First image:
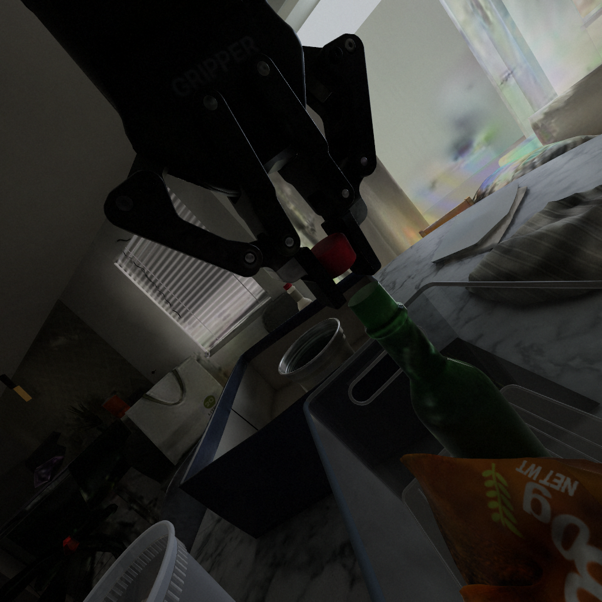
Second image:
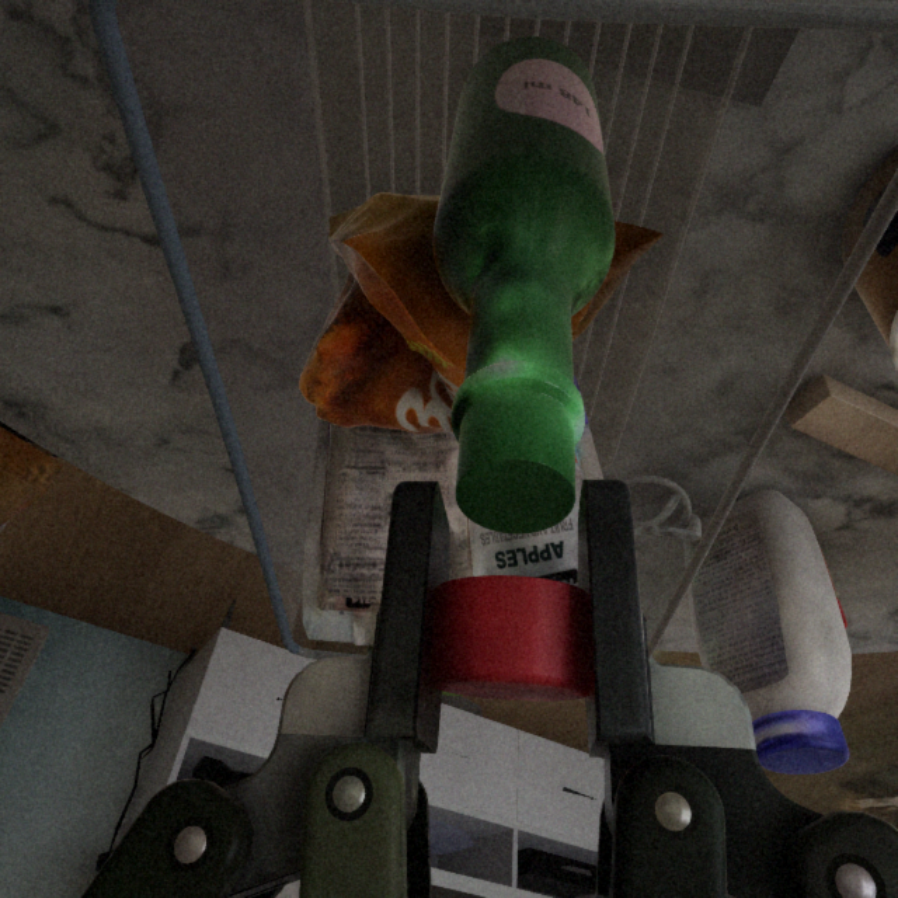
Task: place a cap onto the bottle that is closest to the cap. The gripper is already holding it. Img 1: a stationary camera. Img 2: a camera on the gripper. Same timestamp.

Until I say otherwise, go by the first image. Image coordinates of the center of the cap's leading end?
(337, 266)
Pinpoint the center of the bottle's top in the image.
(362, 293)
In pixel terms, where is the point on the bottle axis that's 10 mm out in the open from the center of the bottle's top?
(351, 280)
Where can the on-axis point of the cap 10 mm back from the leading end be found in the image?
(327, 251)
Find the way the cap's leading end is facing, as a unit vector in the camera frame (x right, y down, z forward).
[0.57, 0.70, 0.43]
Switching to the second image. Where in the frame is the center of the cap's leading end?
(510, 595)
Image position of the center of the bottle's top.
(514, 499)
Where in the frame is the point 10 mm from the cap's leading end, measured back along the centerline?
(509, 663)
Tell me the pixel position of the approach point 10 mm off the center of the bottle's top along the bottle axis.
(513, 546)
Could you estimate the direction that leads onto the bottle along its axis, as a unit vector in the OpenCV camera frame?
[0.09, -0.73, 0.67]
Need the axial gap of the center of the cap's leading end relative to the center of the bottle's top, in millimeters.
21 mm
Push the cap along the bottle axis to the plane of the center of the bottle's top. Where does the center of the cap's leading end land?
(514, 491)
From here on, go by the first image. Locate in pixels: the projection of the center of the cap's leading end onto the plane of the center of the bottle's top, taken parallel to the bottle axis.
(360, 293)
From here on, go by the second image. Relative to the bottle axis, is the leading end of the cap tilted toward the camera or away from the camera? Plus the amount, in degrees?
toward, 17 degrees
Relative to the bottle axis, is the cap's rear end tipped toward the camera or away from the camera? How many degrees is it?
away, 17 degrees
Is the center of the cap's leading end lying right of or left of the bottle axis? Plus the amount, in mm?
0 mm
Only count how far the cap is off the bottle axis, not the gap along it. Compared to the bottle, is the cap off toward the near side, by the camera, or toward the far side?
Toward the near side, 2 mm.
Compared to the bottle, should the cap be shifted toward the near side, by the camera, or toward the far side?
Toward the far side, 2 mm.
